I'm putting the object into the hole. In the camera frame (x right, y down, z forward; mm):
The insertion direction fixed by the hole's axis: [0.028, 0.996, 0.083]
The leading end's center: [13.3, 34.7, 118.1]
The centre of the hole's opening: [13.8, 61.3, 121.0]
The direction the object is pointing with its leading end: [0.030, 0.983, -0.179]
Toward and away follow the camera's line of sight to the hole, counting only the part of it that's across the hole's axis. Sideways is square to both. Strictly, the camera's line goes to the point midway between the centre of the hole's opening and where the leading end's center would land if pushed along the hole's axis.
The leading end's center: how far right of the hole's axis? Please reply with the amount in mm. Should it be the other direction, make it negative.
0.3

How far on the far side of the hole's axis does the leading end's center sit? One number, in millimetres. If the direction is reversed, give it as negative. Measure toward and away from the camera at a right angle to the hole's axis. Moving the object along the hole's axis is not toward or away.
-0.6

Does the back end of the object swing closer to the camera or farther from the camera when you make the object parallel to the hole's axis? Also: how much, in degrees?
closer, 15°

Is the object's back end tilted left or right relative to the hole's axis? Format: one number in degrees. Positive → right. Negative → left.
-2
